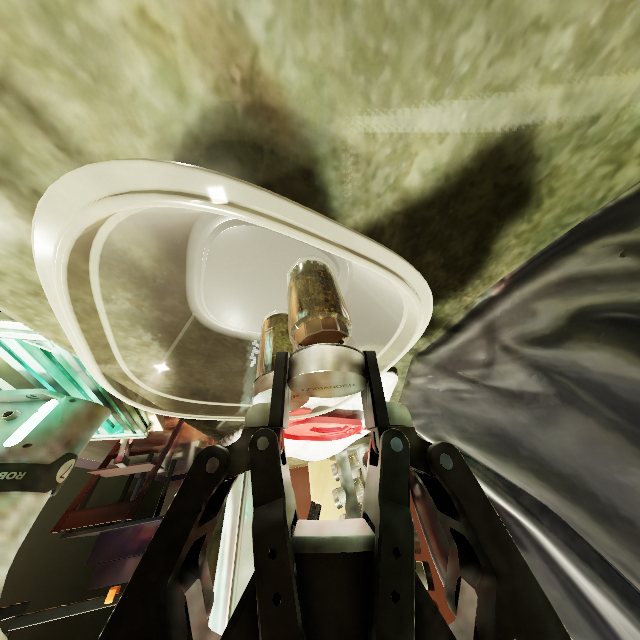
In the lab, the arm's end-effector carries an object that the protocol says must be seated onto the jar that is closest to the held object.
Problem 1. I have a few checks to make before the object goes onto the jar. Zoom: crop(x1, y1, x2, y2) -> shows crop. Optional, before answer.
crop(240, 280, 380, 420)
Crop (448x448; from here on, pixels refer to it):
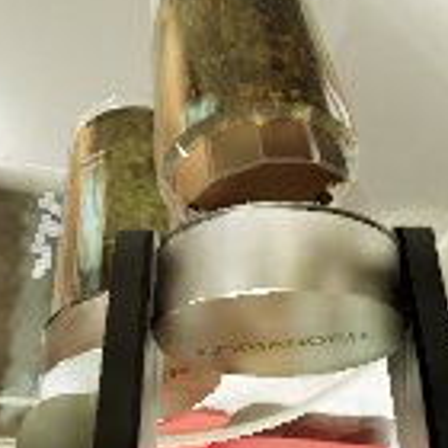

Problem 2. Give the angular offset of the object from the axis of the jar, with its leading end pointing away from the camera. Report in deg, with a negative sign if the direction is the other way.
-7

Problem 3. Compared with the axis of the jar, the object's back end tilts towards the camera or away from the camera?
Away
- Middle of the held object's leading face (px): [278, 262]
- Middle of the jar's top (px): [270, 226]
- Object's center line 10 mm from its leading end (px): [280, 316]
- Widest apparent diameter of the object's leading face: 249 px
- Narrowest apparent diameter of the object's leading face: 108 px
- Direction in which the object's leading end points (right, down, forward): [-0.02, -0.80, 0.61]
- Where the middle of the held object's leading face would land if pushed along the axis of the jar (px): [272, 232]
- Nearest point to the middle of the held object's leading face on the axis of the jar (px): [276, 256]
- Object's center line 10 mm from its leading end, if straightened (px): [287, 312]
